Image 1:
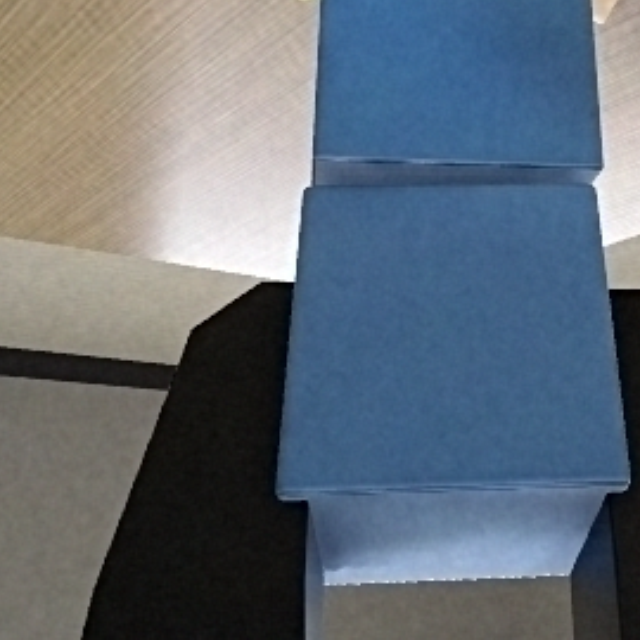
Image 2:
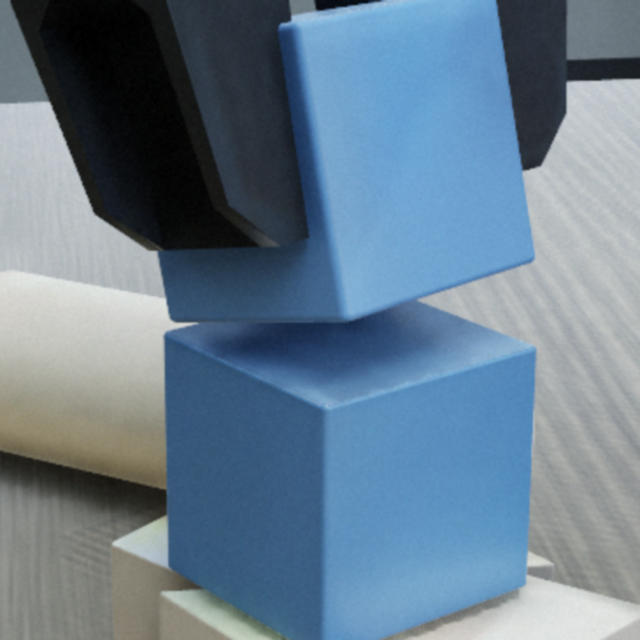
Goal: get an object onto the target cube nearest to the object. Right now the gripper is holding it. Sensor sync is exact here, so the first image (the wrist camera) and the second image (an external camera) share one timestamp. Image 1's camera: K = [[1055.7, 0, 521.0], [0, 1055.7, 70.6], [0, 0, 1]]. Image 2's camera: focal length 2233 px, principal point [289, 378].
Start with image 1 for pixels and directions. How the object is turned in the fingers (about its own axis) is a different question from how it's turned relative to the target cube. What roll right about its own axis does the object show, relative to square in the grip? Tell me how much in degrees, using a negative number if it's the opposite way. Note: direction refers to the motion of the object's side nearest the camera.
-1.2
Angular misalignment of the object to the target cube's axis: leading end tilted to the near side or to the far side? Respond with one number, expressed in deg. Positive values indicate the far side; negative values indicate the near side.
13.7
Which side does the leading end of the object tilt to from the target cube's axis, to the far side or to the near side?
Far side
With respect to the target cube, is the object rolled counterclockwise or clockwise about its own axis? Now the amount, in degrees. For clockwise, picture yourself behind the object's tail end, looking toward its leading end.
6.1° counterclockwise
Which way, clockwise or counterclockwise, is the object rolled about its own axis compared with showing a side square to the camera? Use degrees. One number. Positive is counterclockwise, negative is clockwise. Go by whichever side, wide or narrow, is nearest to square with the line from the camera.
-1.3
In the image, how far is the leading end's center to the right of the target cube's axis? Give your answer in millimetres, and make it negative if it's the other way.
0
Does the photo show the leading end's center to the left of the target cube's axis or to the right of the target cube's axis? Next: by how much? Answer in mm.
0 mm
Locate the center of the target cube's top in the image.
[445, 209]
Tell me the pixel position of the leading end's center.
[449, 253]
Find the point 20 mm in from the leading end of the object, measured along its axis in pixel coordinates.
[451, 427]
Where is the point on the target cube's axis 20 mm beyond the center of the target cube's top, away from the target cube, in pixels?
[444, 388]
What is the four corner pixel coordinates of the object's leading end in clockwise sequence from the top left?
[301, 182], [597, 180], [568, 311], [323, 315]
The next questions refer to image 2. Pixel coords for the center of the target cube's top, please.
[348, 336]
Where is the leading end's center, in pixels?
[352, 292]
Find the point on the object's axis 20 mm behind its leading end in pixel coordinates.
[322, 114]
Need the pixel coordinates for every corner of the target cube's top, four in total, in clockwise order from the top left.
[159, 331], [368, 278], [541, 342], [325, 405]
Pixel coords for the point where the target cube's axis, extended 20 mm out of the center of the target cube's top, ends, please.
[348, 163]
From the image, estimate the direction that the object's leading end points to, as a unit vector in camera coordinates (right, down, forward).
[0.17, 0.97, 0.17]
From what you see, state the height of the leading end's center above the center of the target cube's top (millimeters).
5
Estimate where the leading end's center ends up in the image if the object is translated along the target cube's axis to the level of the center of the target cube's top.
[352, 336]
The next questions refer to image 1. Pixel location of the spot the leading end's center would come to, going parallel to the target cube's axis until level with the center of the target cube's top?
[449, 210]
